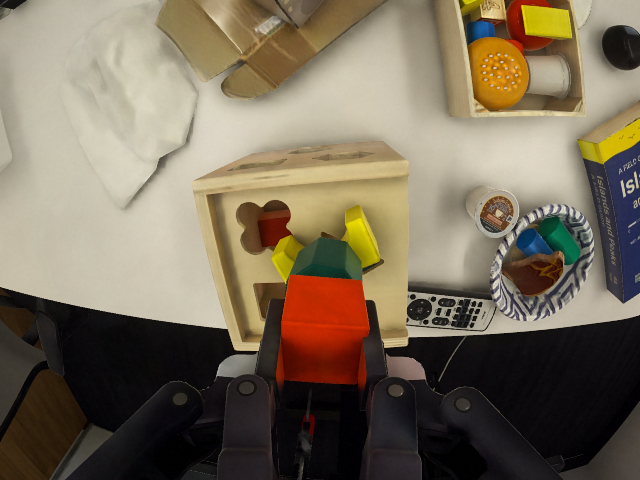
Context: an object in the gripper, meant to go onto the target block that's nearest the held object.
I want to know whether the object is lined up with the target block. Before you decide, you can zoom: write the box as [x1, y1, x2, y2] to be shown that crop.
[230, 110, 480, 360]
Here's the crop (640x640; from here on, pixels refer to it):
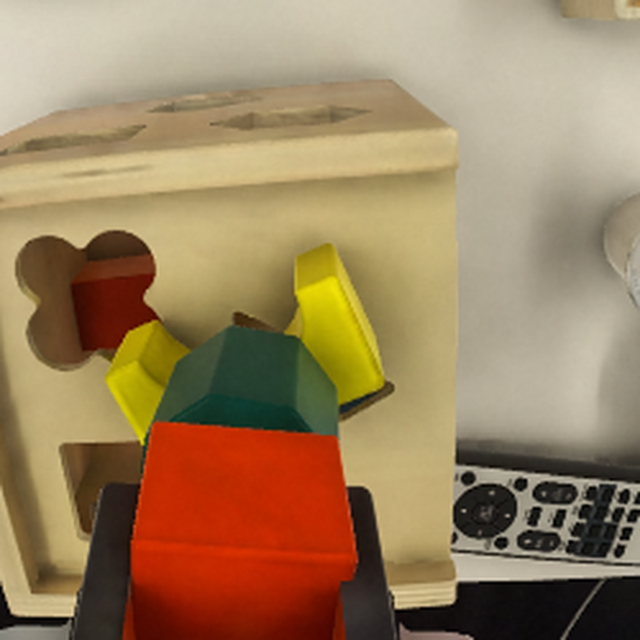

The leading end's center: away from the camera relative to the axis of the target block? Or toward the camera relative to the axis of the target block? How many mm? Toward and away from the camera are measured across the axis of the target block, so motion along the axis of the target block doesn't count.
toward, 12.3 mm

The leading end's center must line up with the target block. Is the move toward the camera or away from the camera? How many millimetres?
away, 12.3 mm

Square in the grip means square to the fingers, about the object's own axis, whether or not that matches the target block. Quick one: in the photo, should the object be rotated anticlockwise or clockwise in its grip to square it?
It should be rotated anticlockwise in its grip.

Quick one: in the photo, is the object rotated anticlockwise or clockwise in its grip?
It's rotated clockwise in its grip.

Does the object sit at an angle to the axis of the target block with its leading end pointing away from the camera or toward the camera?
toward

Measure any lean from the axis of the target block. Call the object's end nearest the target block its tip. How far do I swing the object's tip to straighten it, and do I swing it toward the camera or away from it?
4°, away from the camera

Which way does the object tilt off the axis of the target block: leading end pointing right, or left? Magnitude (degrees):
left, 4 degrees

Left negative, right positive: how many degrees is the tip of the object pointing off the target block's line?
-4°
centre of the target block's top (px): (236, 490)
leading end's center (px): (237, 503)
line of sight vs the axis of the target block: 33 degrees
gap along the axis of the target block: 22.7 mm
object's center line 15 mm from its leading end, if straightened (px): (230, 559)
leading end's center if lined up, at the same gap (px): (226, 562)
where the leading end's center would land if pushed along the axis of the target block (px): (246, 435)
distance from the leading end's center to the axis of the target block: 12.3 mm
